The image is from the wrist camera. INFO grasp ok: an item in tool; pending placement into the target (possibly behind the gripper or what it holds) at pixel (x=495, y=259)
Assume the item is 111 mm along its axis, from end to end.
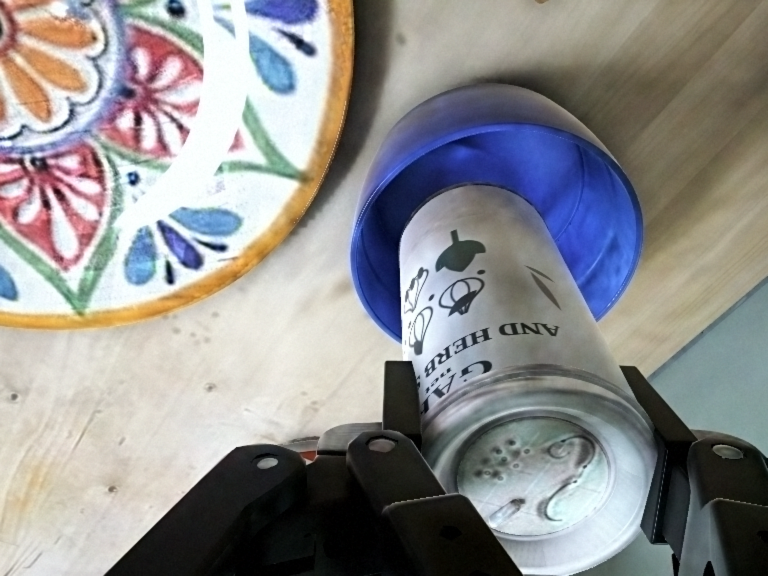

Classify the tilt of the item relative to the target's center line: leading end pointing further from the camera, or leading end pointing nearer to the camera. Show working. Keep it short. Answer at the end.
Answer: If it were straight, the item would be seen about 36° from end-on
It's seen about 25° from end-on
Its rear end leans 36 - 25 = 11° nearer to the camera, so its leading end points further from the camera
Answer: Further
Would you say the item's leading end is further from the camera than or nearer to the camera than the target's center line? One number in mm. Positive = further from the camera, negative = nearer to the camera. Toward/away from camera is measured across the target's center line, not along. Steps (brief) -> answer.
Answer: Leading end at [474, 254], target at [495, 259]
Gap along the axis ≈ 24.5 mm
Pushed straight in, it lands at [465, 214]
Its miss has a component of 50.9 px nearer to the camera
Scale that way ≈ 2.27 px/mm
Offset = 50.9 / 2.27 = 22.4 mm
Answer: -22.4
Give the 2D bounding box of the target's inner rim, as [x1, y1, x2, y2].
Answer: [357, 131, 636, 361]
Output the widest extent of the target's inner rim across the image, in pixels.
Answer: 283
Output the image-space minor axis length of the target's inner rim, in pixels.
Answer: 226
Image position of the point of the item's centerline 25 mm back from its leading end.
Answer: [482, 289]
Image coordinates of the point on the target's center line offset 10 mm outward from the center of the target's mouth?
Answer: [499, 275]
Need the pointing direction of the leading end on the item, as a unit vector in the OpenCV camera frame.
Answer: [0.01, -0.46, 0.89]
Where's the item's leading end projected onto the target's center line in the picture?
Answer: [506, 301]
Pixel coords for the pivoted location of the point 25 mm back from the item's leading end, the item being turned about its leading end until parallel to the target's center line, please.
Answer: [484, 302]
